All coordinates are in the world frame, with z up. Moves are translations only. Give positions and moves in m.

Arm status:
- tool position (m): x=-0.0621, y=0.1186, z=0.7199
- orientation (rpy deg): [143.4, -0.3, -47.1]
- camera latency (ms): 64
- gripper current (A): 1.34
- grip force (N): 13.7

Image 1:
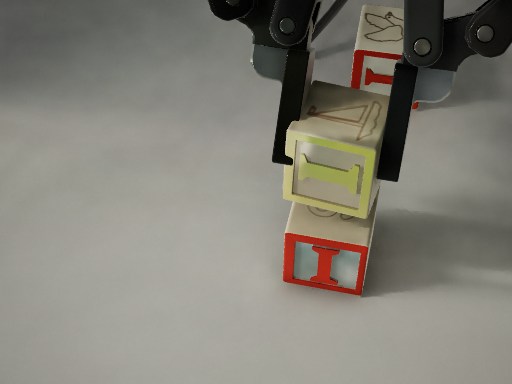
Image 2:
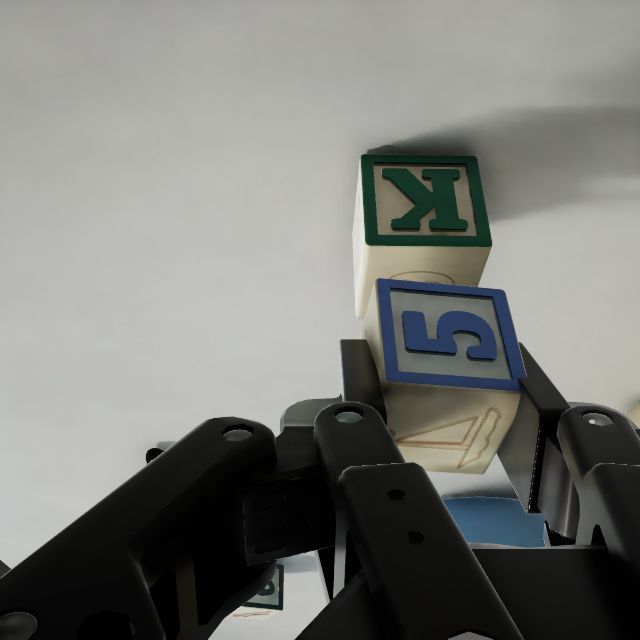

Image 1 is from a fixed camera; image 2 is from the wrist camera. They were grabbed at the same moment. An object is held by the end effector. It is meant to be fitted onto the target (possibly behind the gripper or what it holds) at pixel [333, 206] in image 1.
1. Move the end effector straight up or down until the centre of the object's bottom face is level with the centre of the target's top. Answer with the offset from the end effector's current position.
x=0.0000, y=0.0000, z=-0.0128

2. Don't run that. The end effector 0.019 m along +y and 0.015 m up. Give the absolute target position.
x=-0.0621, y=0.1376, z=0.7349
